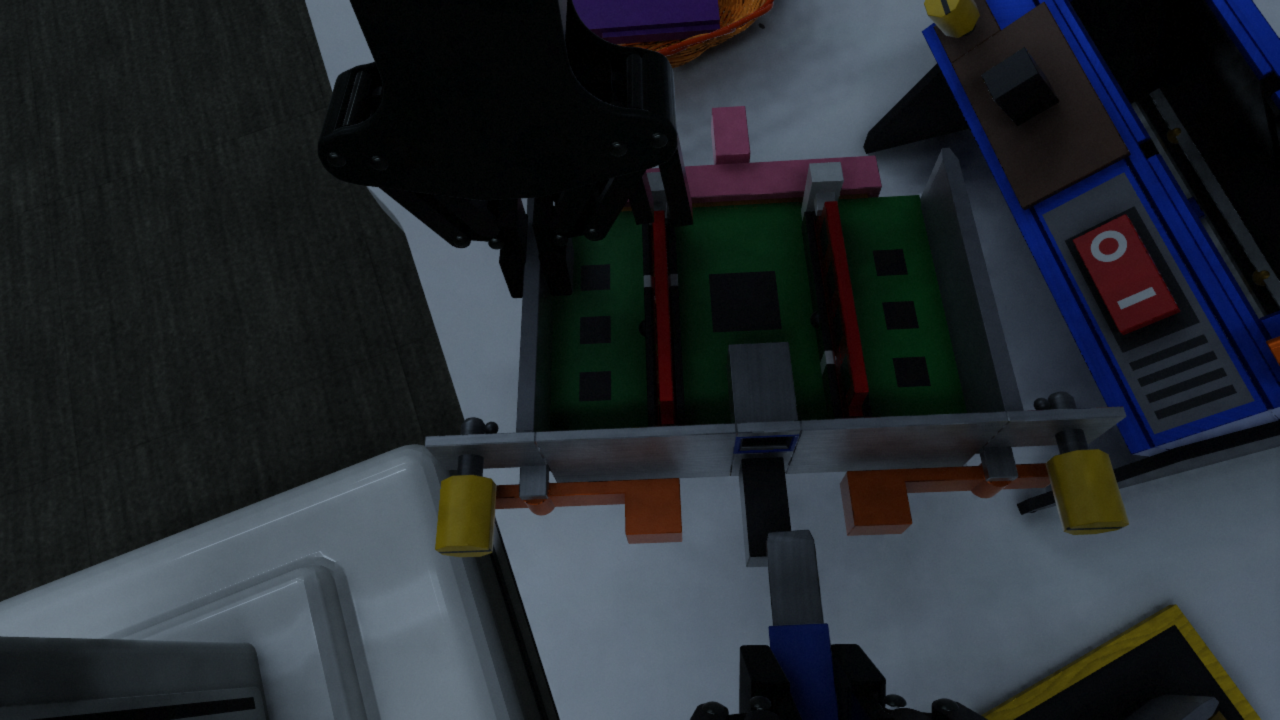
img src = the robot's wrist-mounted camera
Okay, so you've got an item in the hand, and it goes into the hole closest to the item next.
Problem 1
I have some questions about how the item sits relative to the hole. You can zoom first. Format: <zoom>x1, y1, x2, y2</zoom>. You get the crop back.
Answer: <zoom>600, 300, 970, 670</zoom>
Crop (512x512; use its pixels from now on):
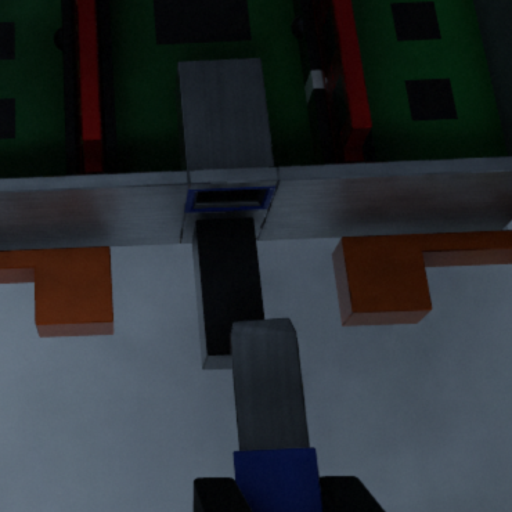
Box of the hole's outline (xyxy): [194, 189, 266, 209]
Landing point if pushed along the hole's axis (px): [249, 195]
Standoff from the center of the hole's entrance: 25 mm
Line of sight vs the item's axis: 76.6°
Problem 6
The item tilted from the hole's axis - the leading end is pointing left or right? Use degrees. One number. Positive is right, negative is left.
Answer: 0.1
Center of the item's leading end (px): [262, 323]
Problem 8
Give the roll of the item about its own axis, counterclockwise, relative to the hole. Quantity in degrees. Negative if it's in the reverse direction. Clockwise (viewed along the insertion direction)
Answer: 10.2
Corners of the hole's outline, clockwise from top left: [197, 192], [266, 189], [260, 207], [194, 209]
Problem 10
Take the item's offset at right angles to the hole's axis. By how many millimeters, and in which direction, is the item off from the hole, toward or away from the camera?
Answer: 2 mm toward the camera
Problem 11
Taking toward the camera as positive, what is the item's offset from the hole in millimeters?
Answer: 2 mm
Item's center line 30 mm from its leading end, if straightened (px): [280, 495]
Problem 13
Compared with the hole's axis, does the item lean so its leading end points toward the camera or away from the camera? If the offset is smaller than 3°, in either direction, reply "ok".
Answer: ok
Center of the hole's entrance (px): [229, 200]
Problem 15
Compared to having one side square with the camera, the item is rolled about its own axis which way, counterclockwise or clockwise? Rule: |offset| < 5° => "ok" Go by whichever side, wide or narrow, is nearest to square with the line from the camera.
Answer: ok
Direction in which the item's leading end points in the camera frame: [-0.01, -0.90, 0.45]
